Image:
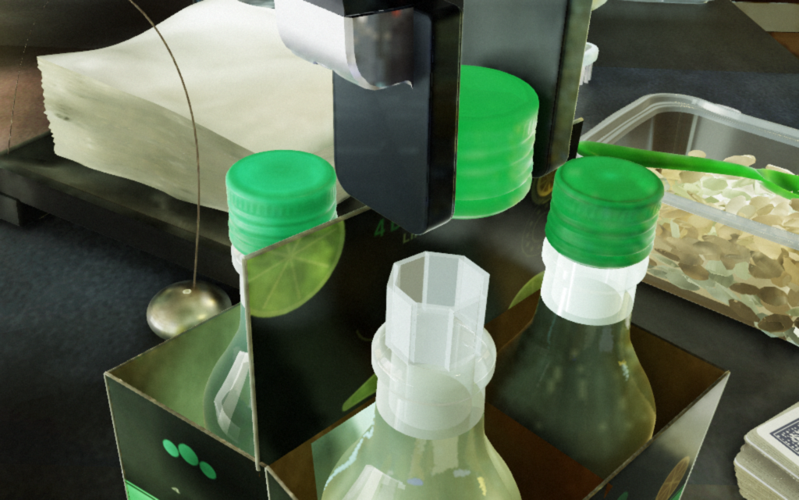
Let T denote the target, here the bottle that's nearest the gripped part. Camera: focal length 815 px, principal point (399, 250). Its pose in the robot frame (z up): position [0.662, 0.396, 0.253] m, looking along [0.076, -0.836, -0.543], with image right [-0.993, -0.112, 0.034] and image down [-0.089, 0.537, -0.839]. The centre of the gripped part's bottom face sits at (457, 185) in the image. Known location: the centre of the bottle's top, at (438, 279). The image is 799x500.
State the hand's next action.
Move the gripped part 2.0 mm left. Then push it straight on.
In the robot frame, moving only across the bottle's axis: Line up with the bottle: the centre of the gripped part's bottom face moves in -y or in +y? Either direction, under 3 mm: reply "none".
none
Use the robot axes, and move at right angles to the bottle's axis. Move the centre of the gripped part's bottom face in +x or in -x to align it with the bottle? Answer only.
+x
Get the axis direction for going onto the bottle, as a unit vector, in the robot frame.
[0.00, 0.00, -1.00]
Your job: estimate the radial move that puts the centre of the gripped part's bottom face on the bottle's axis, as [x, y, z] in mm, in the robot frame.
[2.0, -0.7, 0.0]
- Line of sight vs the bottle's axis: 55 degrees
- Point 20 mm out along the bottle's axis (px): (445, 187)
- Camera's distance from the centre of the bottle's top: 15.6 cm
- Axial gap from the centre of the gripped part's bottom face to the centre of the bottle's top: 20.9 mm
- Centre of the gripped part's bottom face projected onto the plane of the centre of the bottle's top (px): (449, 282)
